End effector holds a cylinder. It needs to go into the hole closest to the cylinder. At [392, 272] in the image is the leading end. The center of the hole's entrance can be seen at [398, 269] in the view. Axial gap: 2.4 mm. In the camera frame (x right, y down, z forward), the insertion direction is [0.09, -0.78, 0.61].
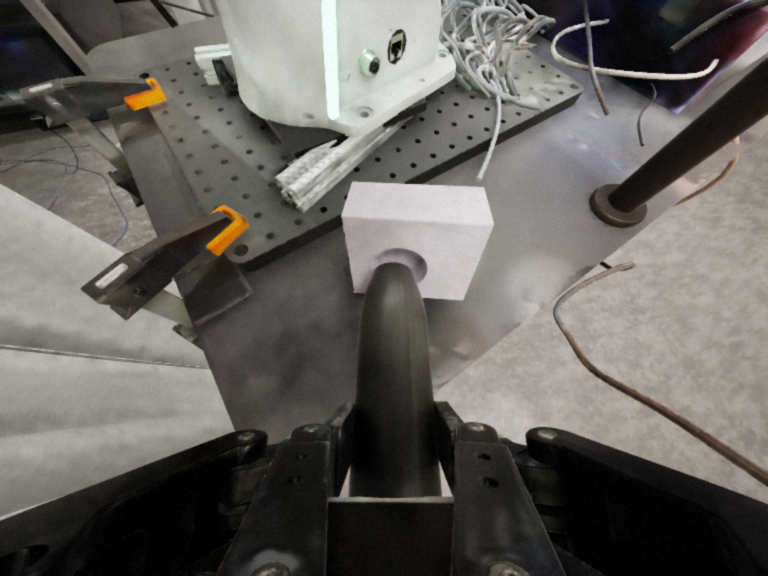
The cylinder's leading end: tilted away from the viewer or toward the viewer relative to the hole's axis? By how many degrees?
toward, 8 degrees
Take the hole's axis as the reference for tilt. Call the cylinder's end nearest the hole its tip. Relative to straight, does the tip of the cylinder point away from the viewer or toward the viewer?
toward
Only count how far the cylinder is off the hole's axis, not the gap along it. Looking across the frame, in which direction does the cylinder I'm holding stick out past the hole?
To the left.
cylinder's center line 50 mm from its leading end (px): [393, 349]
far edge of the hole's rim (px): [396, 287]
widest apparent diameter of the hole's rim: 57 px
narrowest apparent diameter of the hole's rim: 39 px
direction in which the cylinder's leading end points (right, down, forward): [0.01, -0.87, 0.49]
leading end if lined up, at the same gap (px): [398, 272]
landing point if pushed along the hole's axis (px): [392, 269]
